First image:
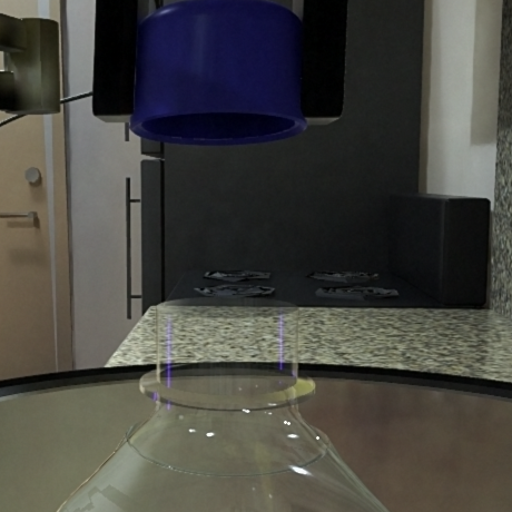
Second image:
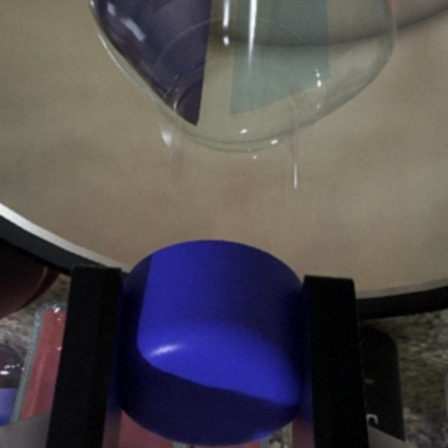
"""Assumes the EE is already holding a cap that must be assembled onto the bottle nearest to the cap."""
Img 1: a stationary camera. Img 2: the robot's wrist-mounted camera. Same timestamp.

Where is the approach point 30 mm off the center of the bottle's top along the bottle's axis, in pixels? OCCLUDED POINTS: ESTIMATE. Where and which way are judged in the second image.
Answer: [224, 304]

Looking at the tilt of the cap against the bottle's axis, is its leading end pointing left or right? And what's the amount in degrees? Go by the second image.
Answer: 1° left

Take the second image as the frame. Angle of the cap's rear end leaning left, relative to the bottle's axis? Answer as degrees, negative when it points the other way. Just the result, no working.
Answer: -1

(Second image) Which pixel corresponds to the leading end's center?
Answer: [213, 304]

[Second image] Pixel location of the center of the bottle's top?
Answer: [232, 175]

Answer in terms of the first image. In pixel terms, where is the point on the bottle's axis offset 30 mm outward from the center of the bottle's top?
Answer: [227, 138]

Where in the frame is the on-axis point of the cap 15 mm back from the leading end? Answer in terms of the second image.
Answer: [209, 378]

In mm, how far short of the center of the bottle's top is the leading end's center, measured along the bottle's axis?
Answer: 32 mm

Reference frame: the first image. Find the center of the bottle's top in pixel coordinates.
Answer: [226, 306]

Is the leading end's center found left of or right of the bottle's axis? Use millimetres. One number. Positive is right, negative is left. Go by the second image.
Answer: -2

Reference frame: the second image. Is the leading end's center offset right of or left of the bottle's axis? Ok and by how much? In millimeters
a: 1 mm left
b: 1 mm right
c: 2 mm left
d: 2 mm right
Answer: c

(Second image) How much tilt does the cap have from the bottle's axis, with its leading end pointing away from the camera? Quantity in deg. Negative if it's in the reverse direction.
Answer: 8

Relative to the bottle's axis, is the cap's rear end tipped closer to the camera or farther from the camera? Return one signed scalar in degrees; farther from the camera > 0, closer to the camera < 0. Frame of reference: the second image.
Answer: -8

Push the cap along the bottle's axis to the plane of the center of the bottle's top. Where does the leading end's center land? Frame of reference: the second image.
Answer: [224, 167]

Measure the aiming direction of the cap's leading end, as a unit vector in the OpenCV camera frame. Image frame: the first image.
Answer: [-0.02, 1.00, -0.01]

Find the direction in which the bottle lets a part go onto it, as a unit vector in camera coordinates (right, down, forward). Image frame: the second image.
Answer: [0.07, -0.81, 0.58]

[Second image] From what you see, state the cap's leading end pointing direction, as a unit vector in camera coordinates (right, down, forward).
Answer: [0.06, -0.73, 0.68]

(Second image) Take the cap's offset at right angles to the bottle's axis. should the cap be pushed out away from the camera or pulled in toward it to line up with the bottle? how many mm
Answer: pushed out away from the camera, 2 mm

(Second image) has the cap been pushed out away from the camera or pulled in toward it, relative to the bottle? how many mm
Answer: pulled in toward the camera, 2 mm

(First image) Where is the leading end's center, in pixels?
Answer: [217, 130]

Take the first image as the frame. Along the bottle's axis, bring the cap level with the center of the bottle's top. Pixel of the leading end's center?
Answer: [216, 305]
